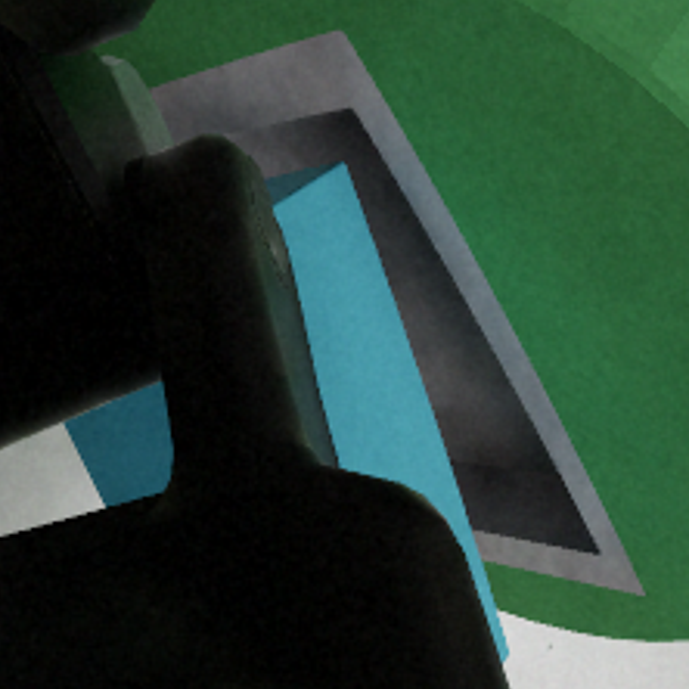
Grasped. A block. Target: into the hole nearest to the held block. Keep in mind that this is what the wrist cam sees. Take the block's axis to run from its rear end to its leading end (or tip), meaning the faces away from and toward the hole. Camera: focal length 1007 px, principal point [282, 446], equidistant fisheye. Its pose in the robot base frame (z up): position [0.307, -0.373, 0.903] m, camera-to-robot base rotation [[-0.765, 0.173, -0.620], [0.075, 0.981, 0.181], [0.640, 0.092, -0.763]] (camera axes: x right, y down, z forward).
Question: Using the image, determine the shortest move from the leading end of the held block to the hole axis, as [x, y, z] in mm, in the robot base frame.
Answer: [0.1, -0.1, -0.2]

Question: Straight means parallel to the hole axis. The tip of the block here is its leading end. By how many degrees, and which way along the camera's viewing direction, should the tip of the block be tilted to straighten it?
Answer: 18° toward the camera

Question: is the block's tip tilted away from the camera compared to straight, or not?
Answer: yes

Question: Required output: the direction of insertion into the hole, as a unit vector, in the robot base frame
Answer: [-0.79, -0.61, 0.00]

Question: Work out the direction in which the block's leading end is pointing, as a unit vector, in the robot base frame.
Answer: [-0.91, -0.36, -0.19]

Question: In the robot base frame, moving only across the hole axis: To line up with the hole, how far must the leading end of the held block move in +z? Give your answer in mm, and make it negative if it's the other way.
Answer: -0.2

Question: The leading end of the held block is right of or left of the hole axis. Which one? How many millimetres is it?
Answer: 0.2 mm right

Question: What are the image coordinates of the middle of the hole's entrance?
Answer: [382, 360]

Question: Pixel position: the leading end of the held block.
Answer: [327, 437]

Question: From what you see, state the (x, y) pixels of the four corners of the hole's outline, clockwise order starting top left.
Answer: [140, 155], [352, 107], [602, 555], [399, 515]

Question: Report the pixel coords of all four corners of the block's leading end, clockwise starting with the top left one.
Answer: [132, 211], [344, 159], [511, 654], [314, 629]

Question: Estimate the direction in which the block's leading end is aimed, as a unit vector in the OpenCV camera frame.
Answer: [0.55, -0.53, 0.64]

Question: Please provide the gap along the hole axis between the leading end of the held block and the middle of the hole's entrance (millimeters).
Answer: 13.0

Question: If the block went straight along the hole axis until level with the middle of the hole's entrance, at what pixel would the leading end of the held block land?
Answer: [384, 361]
